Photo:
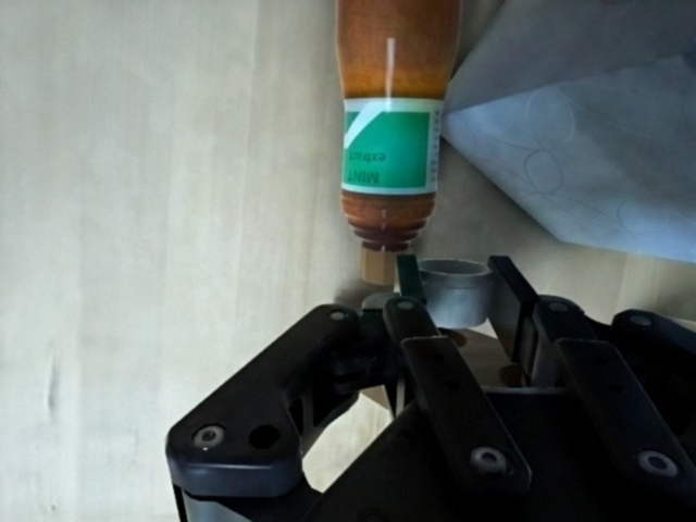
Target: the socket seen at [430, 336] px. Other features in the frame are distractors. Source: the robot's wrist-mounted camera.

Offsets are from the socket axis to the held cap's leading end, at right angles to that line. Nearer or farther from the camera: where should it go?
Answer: farther
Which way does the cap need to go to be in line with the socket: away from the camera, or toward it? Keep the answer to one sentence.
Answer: It needs to go away from the camera.
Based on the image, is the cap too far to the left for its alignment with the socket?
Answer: No
